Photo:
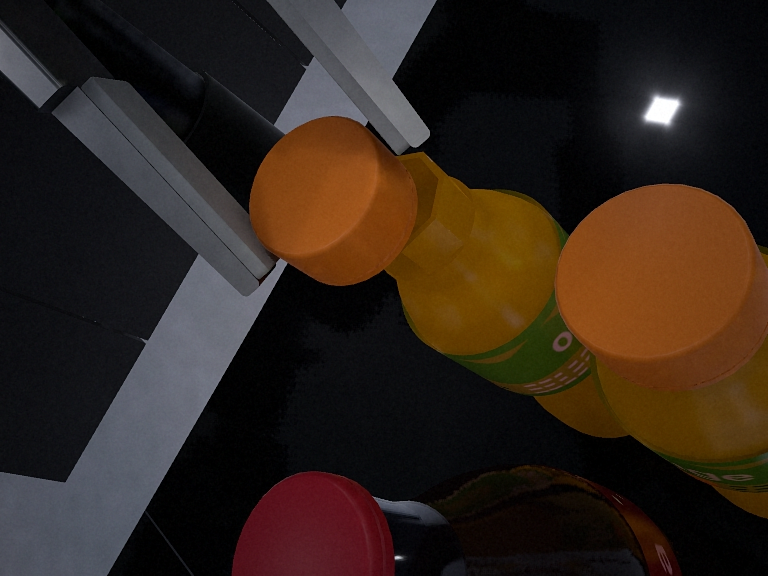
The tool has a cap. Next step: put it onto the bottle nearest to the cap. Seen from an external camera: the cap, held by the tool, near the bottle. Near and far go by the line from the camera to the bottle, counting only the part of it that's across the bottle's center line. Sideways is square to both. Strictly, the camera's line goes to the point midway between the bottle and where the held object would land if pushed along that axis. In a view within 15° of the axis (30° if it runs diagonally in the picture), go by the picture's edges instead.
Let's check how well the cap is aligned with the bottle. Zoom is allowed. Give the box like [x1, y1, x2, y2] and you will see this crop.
[250, 70, 510, 330]
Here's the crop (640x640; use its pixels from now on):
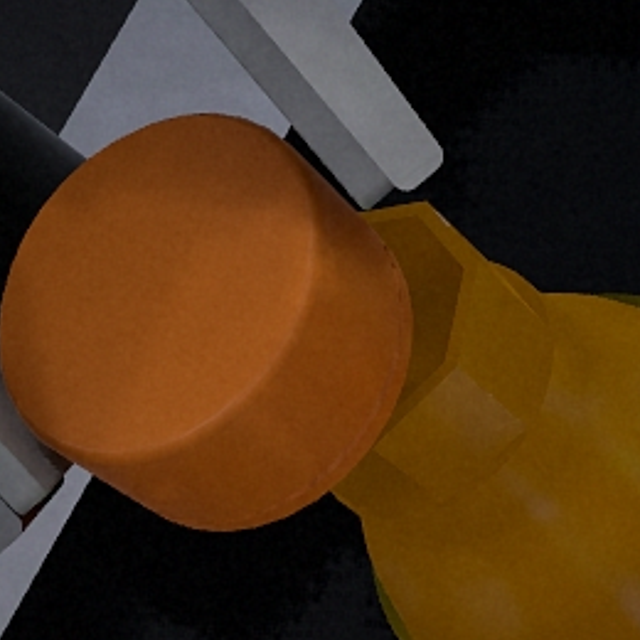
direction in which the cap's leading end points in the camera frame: [0.46, 0.30, 0.84]
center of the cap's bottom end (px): x=252, y=363
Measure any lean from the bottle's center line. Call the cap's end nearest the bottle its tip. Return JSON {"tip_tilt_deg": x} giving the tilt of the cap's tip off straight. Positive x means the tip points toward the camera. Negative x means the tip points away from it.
{"tip_tilt_deg": -9.6}
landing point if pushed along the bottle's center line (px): x=288, y=389
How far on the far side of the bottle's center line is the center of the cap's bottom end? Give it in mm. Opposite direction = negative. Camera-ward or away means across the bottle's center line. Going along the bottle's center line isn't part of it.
2
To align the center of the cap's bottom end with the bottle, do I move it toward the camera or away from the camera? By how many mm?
toward, 2 mm
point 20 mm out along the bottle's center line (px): x=218, y=217
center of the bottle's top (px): x=353, y=327
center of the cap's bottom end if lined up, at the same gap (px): x=318, y=299
